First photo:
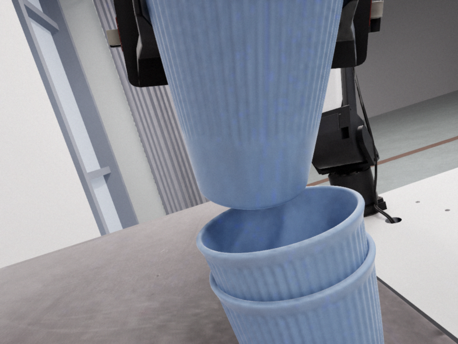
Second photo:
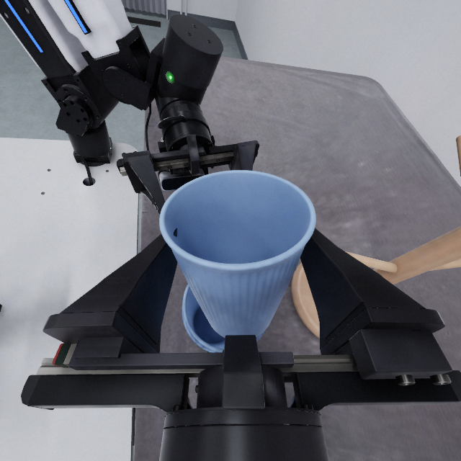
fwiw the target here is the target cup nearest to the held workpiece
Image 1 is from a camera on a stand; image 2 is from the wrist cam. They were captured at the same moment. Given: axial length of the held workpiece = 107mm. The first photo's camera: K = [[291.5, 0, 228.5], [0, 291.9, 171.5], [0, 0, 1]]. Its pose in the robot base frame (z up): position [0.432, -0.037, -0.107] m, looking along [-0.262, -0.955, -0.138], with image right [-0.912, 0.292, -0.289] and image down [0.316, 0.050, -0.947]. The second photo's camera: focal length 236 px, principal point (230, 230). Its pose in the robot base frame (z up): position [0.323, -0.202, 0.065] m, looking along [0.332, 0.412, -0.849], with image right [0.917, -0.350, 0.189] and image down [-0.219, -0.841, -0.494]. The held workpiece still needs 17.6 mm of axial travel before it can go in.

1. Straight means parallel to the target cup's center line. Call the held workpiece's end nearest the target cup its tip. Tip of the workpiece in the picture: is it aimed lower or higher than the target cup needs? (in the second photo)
lower
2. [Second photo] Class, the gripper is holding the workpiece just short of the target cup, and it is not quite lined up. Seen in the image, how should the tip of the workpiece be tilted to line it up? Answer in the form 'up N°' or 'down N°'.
up 16.9°
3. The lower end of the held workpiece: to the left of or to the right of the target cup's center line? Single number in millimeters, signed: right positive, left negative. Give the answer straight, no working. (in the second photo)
7
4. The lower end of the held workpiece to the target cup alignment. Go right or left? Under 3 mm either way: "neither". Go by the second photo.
left
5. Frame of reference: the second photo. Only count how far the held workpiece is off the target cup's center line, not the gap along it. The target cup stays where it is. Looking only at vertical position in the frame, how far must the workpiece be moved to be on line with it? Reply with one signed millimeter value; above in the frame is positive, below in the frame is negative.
+8 mm
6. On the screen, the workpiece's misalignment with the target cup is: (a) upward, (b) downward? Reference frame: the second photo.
(b) downward
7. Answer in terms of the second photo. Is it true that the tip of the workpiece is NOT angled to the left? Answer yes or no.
yes
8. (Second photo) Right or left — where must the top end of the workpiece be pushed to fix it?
It must be pushed to the right.
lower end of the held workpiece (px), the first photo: (251, 180)
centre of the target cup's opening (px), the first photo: (274, 213)
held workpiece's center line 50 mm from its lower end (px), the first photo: (247, 81)
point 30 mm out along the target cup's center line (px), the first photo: (258, 156)
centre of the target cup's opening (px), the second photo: (228, 302)
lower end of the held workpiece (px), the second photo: (239, 308)
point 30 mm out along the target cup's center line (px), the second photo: (234, 294)
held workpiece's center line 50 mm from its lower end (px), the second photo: (238, 272)
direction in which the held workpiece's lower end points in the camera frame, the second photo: [0.04, 0.73, 0.68]
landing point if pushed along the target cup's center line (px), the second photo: (235, 312)
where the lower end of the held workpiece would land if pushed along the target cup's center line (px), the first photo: (261, 212)
